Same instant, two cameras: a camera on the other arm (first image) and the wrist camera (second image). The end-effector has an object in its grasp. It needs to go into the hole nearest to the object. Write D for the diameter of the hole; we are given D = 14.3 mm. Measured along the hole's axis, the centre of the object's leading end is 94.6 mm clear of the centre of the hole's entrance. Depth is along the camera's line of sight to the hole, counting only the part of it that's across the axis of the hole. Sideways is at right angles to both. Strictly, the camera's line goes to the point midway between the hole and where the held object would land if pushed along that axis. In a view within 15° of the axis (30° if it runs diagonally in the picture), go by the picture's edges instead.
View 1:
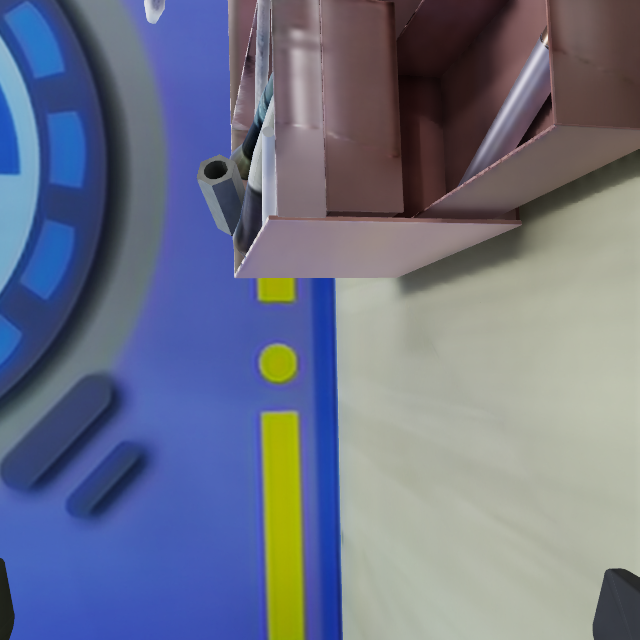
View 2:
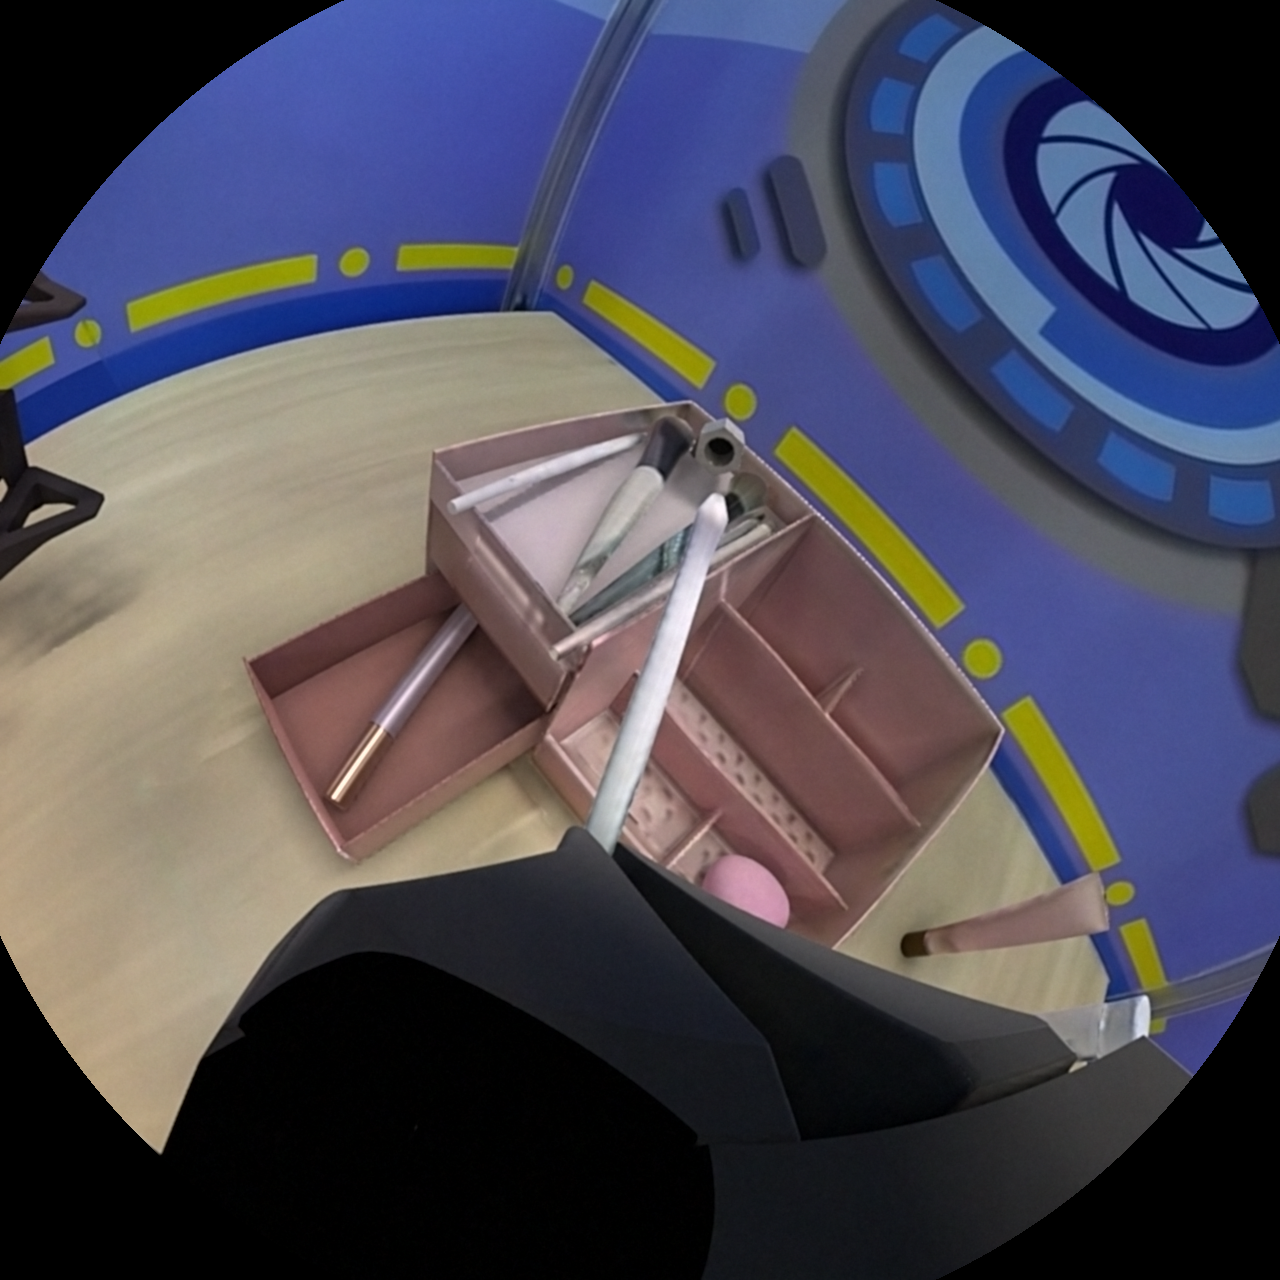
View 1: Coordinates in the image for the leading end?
(151, 21)

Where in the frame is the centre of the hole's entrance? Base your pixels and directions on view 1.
(215, 169)

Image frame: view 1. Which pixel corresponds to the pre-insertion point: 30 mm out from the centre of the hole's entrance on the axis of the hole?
(200, 130)

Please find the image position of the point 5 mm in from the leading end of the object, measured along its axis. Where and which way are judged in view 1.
(153, 10)

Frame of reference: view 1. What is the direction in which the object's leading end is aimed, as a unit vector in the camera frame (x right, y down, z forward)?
[-0.34, 0.56, 0.75]

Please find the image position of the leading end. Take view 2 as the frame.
(717, 498)

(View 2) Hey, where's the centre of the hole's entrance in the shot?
(719, 452)

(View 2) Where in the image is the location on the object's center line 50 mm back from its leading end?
(666, 649)

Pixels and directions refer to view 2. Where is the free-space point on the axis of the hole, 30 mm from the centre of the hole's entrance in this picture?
(717, 463)

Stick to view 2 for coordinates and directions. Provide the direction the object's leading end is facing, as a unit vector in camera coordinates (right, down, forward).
[0.31, -0.82, 0.48]

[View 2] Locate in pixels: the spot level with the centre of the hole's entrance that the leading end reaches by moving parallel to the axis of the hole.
(724, 447)

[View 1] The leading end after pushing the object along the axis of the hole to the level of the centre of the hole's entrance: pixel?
(210, 169)

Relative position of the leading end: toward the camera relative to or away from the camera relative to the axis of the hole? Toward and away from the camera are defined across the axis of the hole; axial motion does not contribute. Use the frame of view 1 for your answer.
away

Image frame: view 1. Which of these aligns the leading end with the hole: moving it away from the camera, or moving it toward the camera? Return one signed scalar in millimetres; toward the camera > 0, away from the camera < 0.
1.6

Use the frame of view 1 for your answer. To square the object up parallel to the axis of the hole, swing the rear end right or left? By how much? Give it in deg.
left, 28°

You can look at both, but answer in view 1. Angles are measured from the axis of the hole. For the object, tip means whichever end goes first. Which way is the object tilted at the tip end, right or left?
Left

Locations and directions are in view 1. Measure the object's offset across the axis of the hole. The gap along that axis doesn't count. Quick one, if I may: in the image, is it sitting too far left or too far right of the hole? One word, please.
left

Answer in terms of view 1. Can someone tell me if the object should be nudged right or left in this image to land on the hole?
It should be nudged right.

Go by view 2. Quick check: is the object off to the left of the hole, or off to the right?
It's off to the right.
